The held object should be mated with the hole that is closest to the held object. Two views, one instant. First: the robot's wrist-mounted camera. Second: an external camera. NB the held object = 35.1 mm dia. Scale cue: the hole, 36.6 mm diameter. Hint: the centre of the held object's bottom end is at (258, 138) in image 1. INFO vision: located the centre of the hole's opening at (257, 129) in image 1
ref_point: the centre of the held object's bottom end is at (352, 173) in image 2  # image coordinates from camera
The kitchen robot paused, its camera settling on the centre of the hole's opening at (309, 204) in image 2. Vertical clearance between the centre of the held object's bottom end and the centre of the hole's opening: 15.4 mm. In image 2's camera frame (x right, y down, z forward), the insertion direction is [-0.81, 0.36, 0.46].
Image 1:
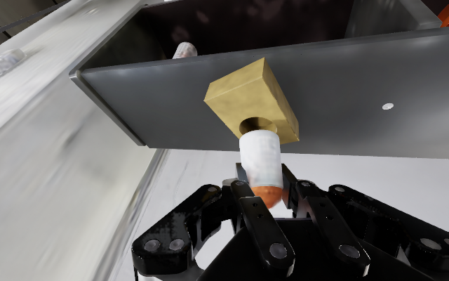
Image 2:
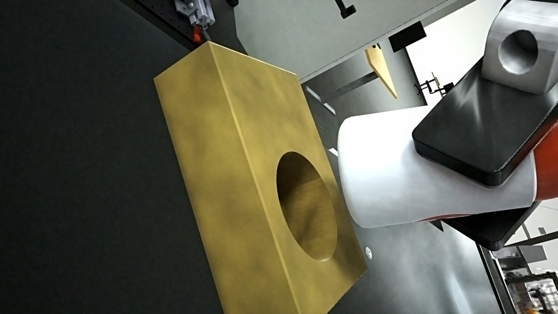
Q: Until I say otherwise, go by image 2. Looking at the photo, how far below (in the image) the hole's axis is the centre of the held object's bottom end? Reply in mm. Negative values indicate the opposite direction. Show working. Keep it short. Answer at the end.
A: Leading end at (352, 173), hole at (309, 204)
Gap along the axis ≈ 15.4 mm
Pushed straight in, it lands at (310, 188)
Its miss has a component of 14.4 px up in the image
Scale that way ≈ 3.04 px/mm
Offset = 14.4 / 3.04 = 4.7 mm
=> -4.7
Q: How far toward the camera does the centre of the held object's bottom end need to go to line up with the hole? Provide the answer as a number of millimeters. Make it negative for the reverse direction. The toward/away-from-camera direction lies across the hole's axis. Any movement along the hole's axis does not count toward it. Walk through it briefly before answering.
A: Image 2: leading end at (352, 173), hole at (309, 204)
Image 1: leading end at (258, 138), hole at (257, 129)
Let g be the gap along the axis, d the offset away from image 2's camera, and s the offset downward in image 2
s ≈ -4.7 mm
In image 2 it looks 16.1 mm out along the axis: 0.9 g + 0.44 d + 0.01 s = 16.1
In image 1 it looks 1.9 mm across the axis (right is positive): 0.85 d + 0.53 s = 1.9
Solving: g = 15.4 mm, d = 5.2 mm
=> 5.2
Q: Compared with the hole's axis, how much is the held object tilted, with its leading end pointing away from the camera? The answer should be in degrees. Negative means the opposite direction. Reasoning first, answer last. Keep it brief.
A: If it were straight, the held object would be seen about 72° from end-on
It's seen about 76° from end-on
Its back end leans 76 - 72 = 4° away from the camera, so its leading end points toward the camera
=> -4
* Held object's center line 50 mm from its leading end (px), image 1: (263, 195)
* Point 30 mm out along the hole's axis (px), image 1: (254, 156)
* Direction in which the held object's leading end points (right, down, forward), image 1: [0.00, -0.89, 0.46]
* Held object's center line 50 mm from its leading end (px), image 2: (538, 146)
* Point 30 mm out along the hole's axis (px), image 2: (398, 173)
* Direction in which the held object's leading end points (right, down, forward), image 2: [-0.90, 0.16, 0.41]
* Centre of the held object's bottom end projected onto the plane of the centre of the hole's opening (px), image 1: (260, 125)
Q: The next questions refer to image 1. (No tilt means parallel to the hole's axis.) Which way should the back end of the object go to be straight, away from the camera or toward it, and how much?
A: Toward the camera, 8 degrees.
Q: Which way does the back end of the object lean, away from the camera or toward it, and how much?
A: Away from the camera, 8 degrees.
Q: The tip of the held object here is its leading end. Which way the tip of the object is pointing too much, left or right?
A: It points too much to the left.
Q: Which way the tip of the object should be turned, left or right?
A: It should be turned to the right.
